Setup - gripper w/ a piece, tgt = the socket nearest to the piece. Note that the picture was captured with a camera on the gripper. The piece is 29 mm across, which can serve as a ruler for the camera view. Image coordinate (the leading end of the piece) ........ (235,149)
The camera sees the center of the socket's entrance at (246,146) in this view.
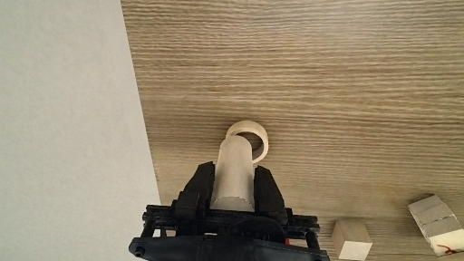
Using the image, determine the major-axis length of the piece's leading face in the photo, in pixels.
32 px
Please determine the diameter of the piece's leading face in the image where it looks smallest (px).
28 px
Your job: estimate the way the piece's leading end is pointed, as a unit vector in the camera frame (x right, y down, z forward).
[0.04, -0.38, 0.92]
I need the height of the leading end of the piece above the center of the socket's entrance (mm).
5.4 mm
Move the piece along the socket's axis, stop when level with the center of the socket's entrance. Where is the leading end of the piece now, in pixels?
(236,146)
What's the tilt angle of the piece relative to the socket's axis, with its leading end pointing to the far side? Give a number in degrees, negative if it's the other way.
7
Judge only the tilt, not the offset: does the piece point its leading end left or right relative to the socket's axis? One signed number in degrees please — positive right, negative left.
-1
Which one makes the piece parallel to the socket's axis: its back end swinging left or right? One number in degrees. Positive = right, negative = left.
-1
